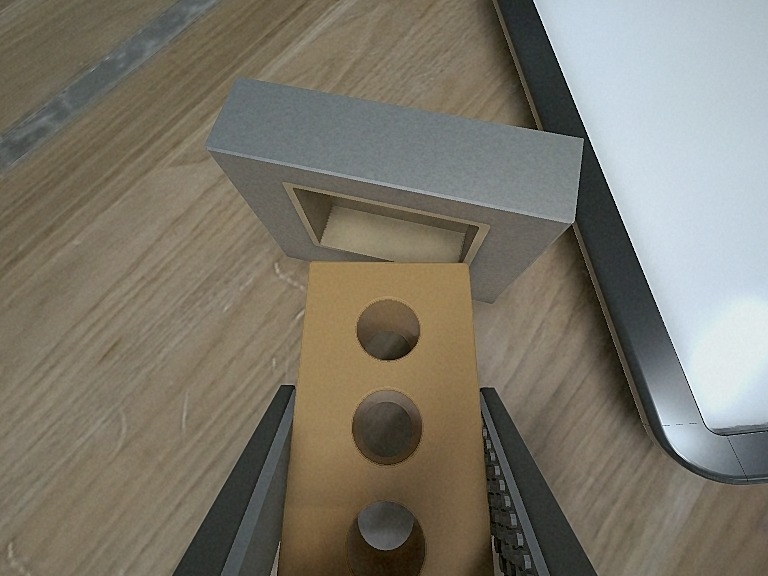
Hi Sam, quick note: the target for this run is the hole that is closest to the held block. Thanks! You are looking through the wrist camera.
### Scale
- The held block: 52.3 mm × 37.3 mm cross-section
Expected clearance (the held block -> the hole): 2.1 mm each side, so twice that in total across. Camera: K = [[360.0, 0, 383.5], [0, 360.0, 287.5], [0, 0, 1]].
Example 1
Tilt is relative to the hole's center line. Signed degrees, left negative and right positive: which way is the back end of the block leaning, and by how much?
+13°

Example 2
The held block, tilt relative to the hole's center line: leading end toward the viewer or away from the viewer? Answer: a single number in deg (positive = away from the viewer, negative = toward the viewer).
7

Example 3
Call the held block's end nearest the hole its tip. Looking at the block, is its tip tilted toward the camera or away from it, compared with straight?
away

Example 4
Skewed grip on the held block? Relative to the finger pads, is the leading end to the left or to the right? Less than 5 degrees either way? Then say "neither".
neither

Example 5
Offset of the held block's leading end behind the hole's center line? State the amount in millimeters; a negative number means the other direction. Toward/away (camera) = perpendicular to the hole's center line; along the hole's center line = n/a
14.1

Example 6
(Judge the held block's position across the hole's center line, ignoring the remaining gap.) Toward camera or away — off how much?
14.1 mm away from the camera.

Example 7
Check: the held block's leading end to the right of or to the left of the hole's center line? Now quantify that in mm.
5.5 mm right

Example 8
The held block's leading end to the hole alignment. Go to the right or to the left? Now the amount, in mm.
5.5 mm left
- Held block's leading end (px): (388, 283)
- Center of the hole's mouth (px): (385, 237)
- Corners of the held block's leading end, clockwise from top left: (309, 259), (469, 261), (450, 301), (326, 300)
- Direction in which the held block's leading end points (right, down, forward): [0.02, -0.92, 0.38]
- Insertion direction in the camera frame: [0.25, -0.93, 0.28]
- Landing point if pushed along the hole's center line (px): (395, 256)
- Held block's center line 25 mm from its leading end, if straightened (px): (371, 348)
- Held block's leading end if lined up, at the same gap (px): (376, 267)
